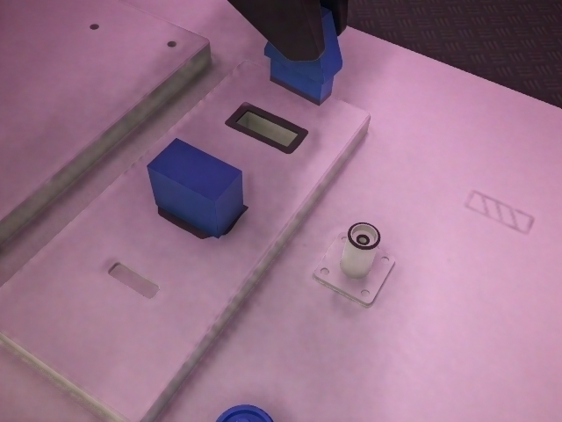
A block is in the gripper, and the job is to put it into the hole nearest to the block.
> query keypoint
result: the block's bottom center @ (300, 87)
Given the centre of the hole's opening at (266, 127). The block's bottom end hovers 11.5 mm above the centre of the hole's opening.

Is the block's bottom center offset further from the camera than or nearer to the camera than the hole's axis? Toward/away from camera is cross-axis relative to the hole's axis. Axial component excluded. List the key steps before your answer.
Bottom at (300, 87), hole at (266, 127)
Gap along the axis ≈ 11.5 mm
Pushed straight in, it lands at (297, 115)
Its miss has a component of 13.7 px further from the camera
Scale that way ≈ 2.2 px/mm
Offset = 13.7 / 2.2 = 6.2 mm
Answer: Further

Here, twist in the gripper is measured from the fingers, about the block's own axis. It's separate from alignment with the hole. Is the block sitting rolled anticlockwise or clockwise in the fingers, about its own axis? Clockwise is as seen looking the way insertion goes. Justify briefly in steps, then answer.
Across its bottom, its midline runs from (276, 75) to (325, 100)
Square in the fingers, that would run from (274, 76) to (326, 98)
So it's rolled about 5° clockwise
Answer: Clockwise

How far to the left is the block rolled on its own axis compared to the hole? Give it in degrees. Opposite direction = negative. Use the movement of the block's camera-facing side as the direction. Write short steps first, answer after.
Across its bottom, its midline runs from (276, 75) to (325, 100)
Matched to the hole, that would run from (274, 76) to (326, 99)
So it's rolled about 5° to the left
Answer: 5

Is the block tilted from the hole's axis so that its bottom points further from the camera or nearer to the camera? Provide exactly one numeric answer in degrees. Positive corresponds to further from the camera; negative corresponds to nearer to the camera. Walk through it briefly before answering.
Bottom at (300, 87)
10 mm back along its center line: (302, 60)
If it were straight, that would be at (302, 60)
The difference has a component of 0.0 px further from the camera
At about 2.18 px/mm, that's 0.0 / 2.18 = 0.0 mm
Its top leans asin(0.0 / 10) = 0° that way
Answer: 0

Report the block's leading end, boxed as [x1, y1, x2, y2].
[269, 69, 331, 106]

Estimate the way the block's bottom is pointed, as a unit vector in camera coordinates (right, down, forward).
[-0.04, 0.60, 0.80]

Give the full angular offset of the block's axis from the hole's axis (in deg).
0°
